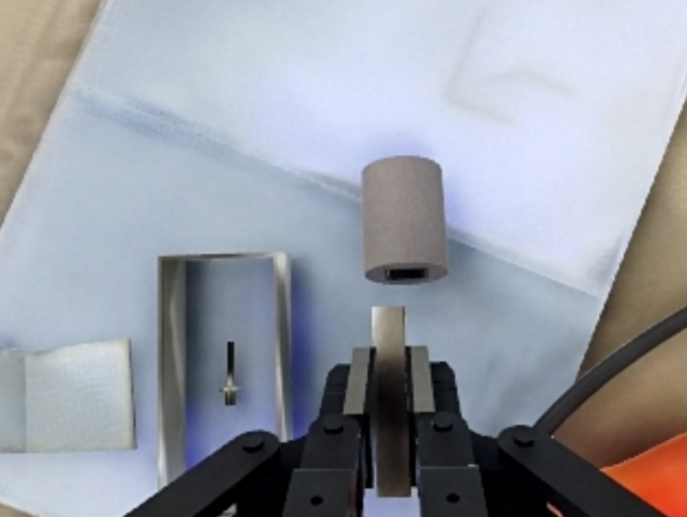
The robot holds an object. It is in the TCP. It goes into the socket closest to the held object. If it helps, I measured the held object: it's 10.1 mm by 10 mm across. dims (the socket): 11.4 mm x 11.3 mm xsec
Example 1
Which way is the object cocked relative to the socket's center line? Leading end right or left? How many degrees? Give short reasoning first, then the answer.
Leading end at x=389, y=309
50 mm back along its center line: x=394, y=480
If it were straight, that would be at x=395, y=480
The difference has a component of 0.4 px left
At about 3.45 px/mm, that's 0.4 / 3.45 = 0.1 mm
Its back end leans asin(0.1 / 50) = 0° that way
=> 0 degrees

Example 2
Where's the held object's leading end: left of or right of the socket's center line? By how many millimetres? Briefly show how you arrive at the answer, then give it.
Leading end at x=389, y=309, socket at x=406, y=274
Gap along the axis ≈ 11.0 mm
Pushed straight in, it lands at x=388, y=276
Its miss has a component of 18.4 px left
Scale that way ≈ 3.11 px/mm
Offset = 18.4 / 3.11 = 5.9 mm
=> left, 5.9 mm
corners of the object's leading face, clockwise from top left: x=371, y=307, x=404, y=305, x=405, y=312, x=375, y=313
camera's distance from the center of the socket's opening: 21.8 cm
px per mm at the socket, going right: 3.1
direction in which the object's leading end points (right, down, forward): [-0.03, -0.93, 0.36]
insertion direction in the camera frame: [-0.03, -0.93, 0.37]
